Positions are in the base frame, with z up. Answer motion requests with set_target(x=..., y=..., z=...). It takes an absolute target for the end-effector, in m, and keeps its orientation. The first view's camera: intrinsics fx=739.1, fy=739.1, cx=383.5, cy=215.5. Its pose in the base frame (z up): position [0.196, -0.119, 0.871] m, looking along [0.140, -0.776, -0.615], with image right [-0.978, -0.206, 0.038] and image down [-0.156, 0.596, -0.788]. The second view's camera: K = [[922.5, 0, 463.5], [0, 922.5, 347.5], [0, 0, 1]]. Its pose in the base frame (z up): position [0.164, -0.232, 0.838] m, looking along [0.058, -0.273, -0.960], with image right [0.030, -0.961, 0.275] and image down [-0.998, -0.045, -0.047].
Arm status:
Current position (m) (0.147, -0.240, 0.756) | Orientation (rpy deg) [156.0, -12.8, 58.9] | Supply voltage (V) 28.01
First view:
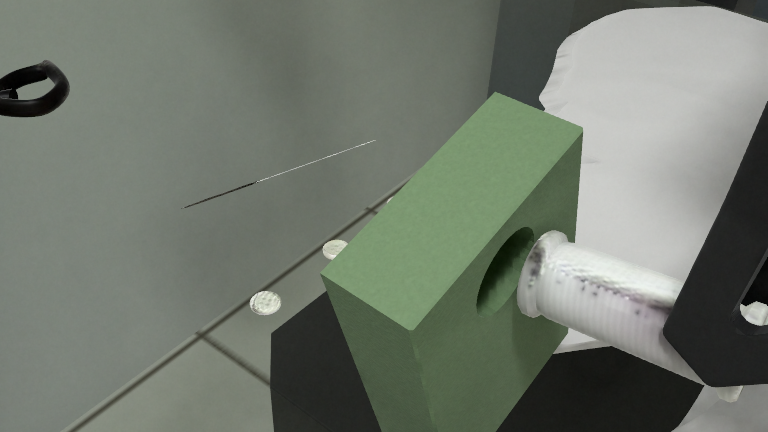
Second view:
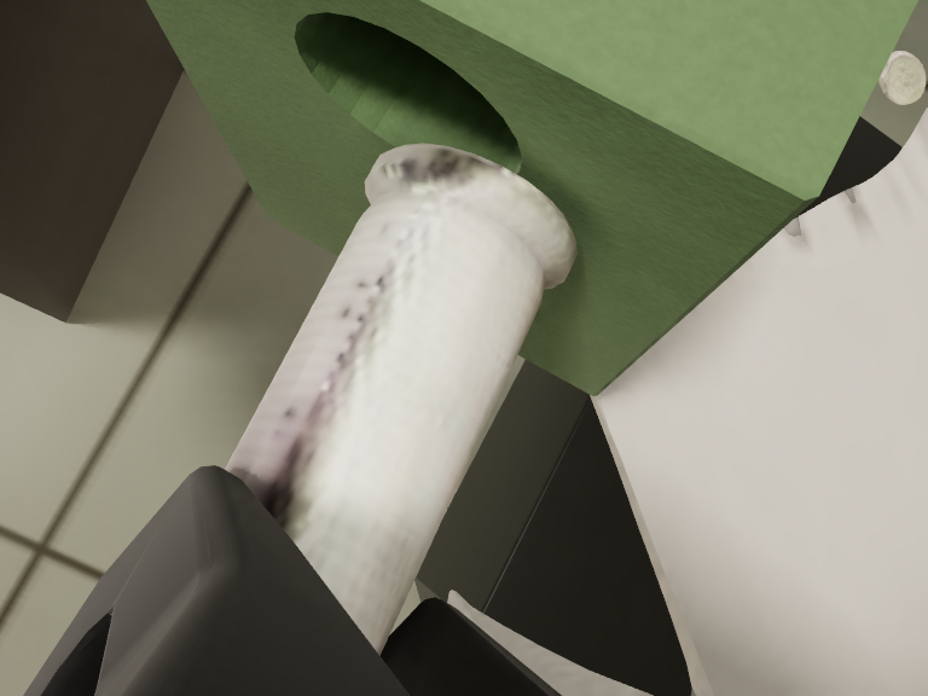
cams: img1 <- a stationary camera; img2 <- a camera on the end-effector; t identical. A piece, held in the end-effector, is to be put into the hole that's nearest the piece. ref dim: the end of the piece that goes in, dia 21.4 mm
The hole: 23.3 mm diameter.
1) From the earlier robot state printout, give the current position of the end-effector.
(0.147, -0.240, 0.756)
